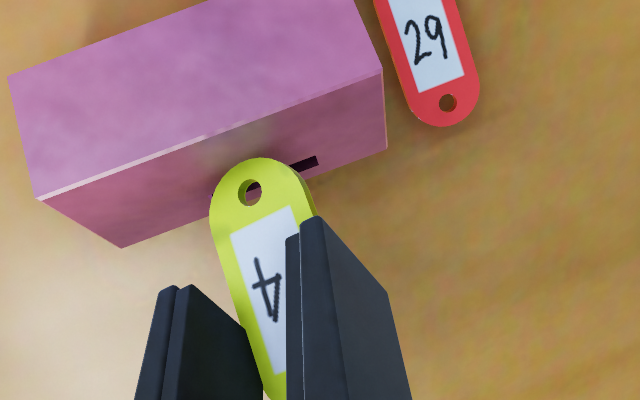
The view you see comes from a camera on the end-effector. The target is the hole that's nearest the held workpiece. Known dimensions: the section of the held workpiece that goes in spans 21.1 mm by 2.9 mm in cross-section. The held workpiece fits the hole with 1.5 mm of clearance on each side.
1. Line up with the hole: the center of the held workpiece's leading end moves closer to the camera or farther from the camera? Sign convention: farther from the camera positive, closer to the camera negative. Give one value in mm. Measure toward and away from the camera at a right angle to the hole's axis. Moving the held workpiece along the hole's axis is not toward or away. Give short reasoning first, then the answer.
Leading end at (243, 164), hole at (264, 180)
Gap along the axis ≈ 0.1 mm
Pushed straight in, it lands at (243, 164)
Its miss has a component of 21.8 px closer to the camera
Scale that way ≈ 1.86 px/mm
Offset = 21.8 / 1.86 = 11.7 mm
So: 11.7
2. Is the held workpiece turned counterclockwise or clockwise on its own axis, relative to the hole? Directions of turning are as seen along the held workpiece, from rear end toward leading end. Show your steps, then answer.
Across its leading end, its midline runs from (221, 175) to (265, 152)
Matched to the hole, that would run from (218, 173) to (268, 155)
So it's rolled about 19° counterclockwise
So: Counterclockwise
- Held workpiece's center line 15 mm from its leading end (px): (267, 233)
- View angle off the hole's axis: 69°
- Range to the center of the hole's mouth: 15.1 cm
